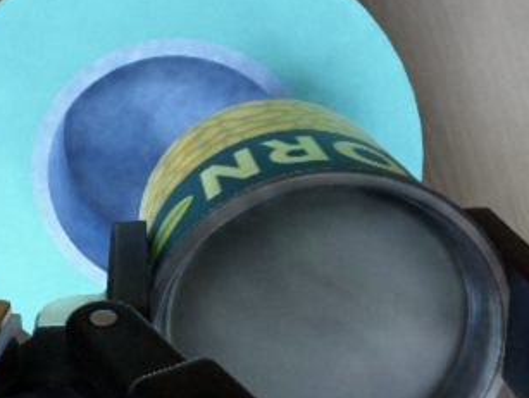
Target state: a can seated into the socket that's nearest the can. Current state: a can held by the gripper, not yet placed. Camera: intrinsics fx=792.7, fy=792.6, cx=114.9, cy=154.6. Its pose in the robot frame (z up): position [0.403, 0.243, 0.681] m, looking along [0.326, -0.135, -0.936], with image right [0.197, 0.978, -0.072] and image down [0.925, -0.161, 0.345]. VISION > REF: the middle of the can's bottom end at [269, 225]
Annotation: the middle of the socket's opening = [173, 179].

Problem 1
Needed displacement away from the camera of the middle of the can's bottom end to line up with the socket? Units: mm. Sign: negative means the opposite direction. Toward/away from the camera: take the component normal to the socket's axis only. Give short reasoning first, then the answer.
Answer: Leading end at [269, 225], socket at [173, 179]
Gap along the axis ≈ 19.7 mm
Pushed straight in, it lands at [261, 194]
Its miss has a component of 24.3 px away from the camera
Scale that way ≈ 3.46 px/mm
Offset = 24.3 / 3.46 = 7.0 mm
Answer: -7.0
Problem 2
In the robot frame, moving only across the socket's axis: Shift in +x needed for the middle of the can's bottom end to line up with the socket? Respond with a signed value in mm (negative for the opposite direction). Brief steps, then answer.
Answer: Move right ≈ -22.7 mm, along [0.04, 1.00, 0.00]
Move away from the camera ≈ -7.0 mm, along [1.00, -0.04, 0.00]
x: -22.7 × 0.04 + -7.0 × 1.0 = -7.9 mm
Answer: -7.9
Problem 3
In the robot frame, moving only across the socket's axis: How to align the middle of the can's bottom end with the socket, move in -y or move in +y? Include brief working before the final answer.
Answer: Move right ≈ -22.7 mm, along [0.04, 1.00, 0.00]
Move away from the camera ≈ -7.0 mm, along [1.00, -0.04, 0.00]
y: -22.7 × 1.0 + -7.0 × -0.04 = -22.4 mm
Answer: -y
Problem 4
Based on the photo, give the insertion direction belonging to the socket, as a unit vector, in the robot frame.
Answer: [0.00, 0.00, -1.00]
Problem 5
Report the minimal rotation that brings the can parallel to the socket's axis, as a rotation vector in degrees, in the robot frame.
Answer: [4, 2, 0]
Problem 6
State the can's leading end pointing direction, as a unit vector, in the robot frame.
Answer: [0.04, -0.08, -1.00]
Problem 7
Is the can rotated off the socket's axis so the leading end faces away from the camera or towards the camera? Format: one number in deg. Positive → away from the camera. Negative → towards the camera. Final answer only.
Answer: 2
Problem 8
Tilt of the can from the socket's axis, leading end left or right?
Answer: Left
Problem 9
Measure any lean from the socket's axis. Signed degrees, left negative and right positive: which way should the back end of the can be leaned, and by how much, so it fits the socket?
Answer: -4°
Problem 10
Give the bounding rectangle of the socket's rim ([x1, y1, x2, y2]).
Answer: [47, 55, 301, 291]
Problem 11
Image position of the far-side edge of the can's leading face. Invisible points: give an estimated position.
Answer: [281, 339]
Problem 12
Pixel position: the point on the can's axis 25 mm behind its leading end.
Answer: [290, 270]
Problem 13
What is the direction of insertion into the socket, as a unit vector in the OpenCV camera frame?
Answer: [0.07, -0.35, 0.94]
